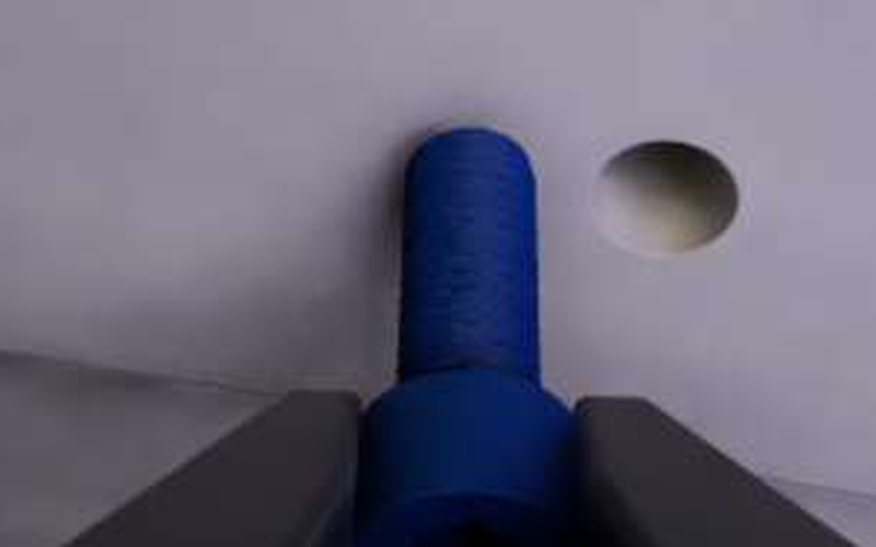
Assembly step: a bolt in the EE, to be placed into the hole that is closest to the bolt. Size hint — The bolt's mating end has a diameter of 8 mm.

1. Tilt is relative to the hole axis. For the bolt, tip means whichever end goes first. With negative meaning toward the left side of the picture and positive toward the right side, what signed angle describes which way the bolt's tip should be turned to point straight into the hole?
+4°

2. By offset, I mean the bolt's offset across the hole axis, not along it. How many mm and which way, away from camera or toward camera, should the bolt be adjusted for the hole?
2.6 mm away from the camera.

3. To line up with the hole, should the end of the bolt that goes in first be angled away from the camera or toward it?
away

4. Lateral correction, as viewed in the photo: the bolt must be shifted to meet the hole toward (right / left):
Right

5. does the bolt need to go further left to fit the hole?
no
